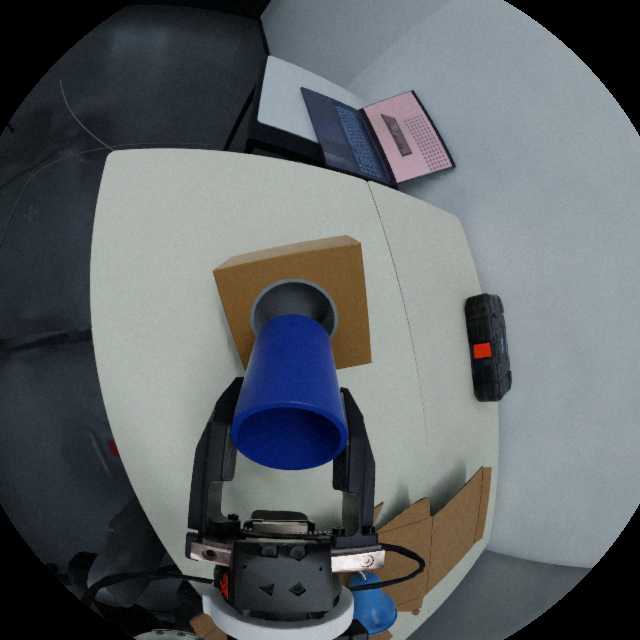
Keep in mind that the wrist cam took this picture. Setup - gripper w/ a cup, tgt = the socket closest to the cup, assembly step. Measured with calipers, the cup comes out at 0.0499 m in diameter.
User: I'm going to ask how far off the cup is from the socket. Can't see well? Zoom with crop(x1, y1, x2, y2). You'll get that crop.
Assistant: crop(130, 180, 430, 480)
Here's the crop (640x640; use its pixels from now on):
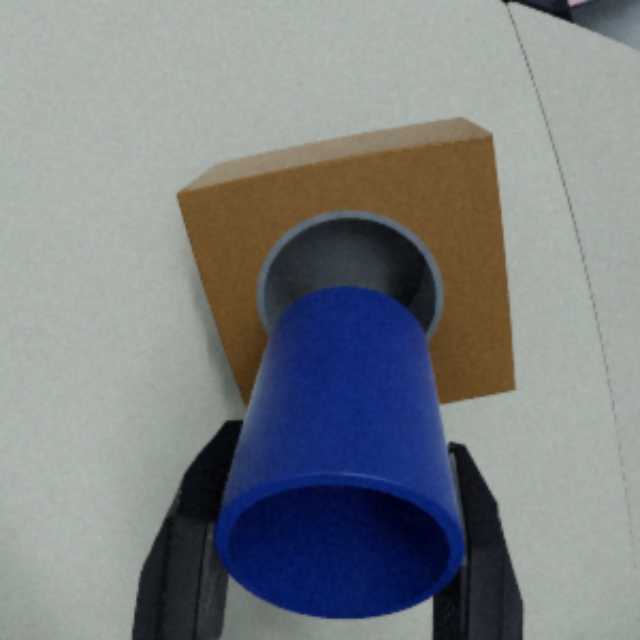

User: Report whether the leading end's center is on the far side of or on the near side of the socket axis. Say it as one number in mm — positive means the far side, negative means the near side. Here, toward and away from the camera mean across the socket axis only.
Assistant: +15.1

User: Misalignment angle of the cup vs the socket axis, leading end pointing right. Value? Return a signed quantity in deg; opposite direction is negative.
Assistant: +1

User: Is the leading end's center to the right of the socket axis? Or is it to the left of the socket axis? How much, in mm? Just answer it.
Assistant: Left, 0.1 mm
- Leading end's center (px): (347, 359)
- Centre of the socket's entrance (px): (349, 301)
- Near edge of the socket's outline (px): (353, 217)
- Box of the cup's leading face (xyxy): [266, 285, 428, 422]
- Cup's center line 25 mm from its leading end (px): (345, 410)
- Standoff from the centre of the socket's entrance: 9.6 mm
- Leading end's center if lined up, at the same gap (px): (349, 315)
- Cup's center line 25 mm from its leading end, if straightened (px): (346, 407)
